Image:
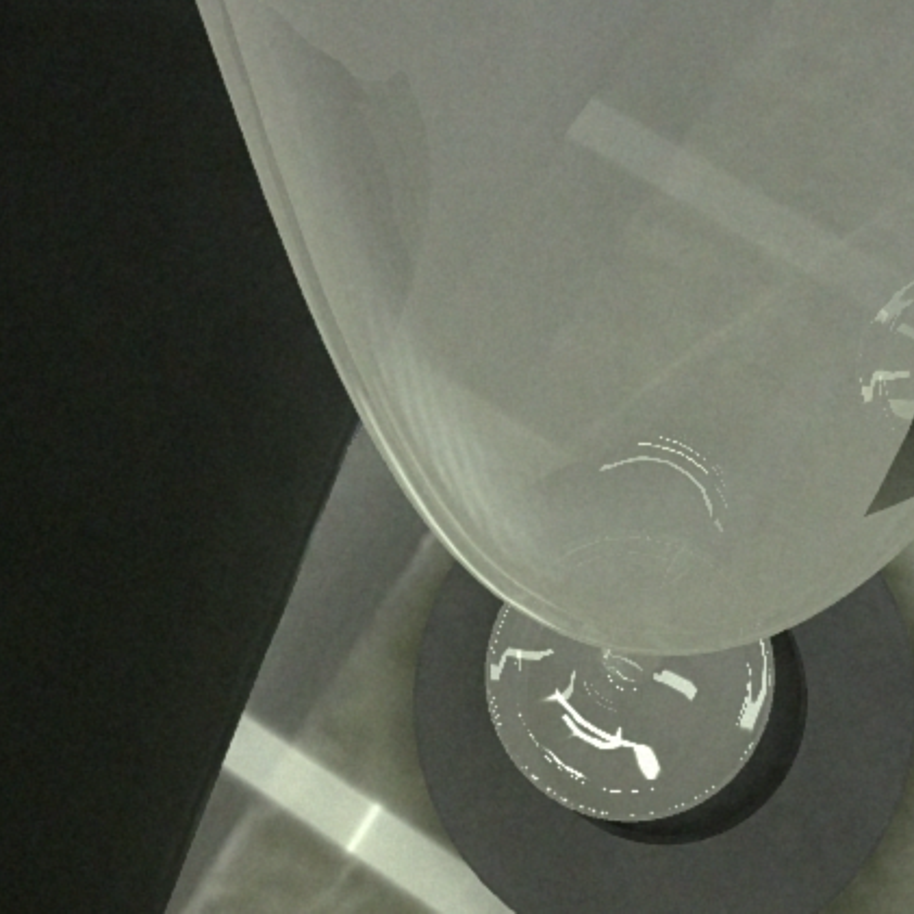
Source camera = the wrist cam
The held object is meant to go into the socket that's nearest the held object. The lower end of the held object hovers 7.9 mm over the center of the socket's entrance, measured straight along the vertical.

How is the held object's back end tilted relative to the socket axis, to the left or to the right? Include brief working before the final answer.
Leading end at (630, 668)
50 mm back along its center line: (637, 618)
If it were straight, that would be at (624, 684)
The difference has a component of 12.9 px to the right
At about 5.43 px/mm, that's 12.9 / 5.43 = 2.4 mm
Its back end leans asin(2.4 / 50) = 3° that way, so its leading end points to the left
So: right
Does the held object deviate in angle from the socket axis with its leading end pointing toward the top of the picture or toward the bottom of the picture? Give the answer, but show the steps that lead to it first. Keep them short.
Leading end at (630, 668)
50 mm back along its center line: (637, 618)
If it were straight, that would be at (624, 684)
The difference has a component of 65.8 px toward the top of the picture
At about 5.54 px/mm, that's 65.8 / 5.54 = 11.9 mm
Its back end leans asin(11.9 / 50) = 14° that way, so its leading end points toward the bottom of the picture
So: down
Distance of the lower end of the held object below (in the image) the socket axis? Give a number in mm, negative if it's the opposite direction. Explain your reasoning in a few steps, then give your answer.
Leading end at (630, 668), socket at (664, 695)
Gap along the axis ≈ 7.9 mm
Pushed straight in, it lands at (631, 666)
Its miss has a component of 28.5 px toward the top of the picture
Scale that way ≈ 4.29 px/mm
Offset = 28.5 / 4.29 = 6.6 mm
So: -6.6
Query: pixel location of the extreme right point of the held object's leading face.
(772, 669)
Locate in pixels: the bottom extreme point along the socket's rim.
(665, 845)
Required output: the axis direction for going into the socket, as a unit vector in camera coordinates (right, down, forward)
[0.01, 0.16, 0.99]
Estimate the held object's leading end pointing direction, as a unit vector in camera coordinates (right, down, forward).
[-0.03, 0.39, 0.92]
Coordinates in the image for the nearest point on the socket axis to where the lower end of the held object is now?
(665, 698)
